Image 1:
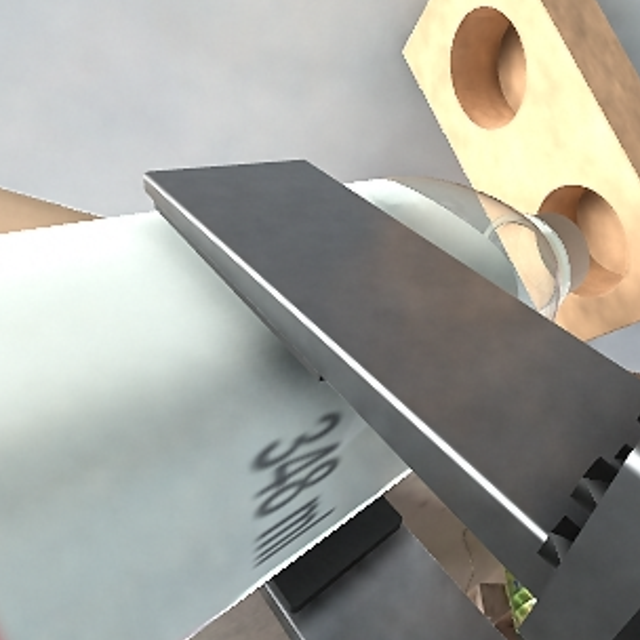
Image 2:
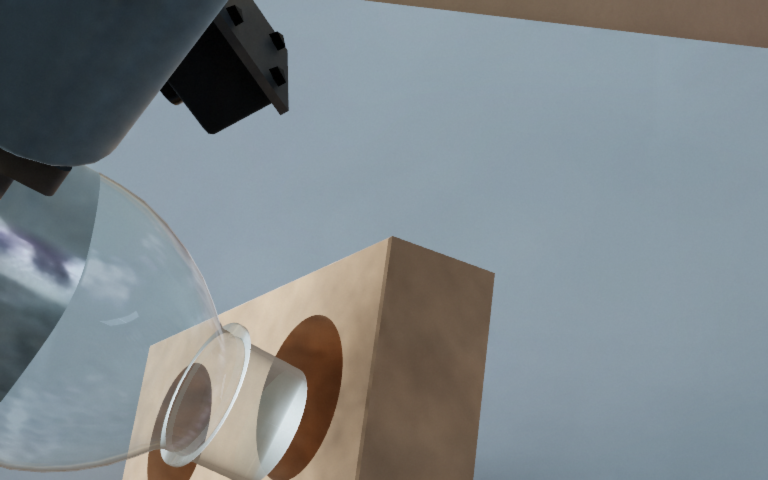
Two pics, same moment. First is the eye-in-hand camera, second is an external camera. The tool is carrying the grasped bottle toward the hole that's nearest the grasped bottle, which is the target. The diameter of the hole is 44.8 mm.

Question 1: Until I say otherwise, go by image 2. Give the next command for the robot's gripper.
Tilt the grasped bottle's rear end 10 deg down in the image, pivoting on its leading end. Shift the grasped bottle 9.1 mm up in the image. Then slide it straight in.
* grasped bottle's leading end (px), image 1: x=552, y=254
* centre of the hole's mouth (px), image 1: x=578, y=242
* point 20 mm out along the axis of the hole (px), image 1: x=543, y=258
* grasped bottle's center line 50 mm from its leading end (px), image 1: x=466, y=290
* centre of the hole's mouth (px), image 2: x=297, y=396
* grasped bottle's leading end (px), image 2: x=270, y=425
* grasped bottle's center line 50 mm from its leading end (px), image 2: x=100, y=342
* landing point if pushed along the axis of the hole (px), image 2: x=290, y=431
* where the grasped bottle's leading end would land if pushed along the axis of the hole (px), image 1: x=562, y=249
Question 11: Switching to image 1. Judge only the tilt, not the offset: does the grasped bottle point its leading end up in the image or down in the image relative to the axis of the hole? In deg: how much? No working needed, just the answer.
0 deg
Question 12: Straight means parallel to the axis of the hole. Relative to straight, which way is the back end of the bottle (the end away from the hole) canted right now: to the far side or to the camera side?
Camera side
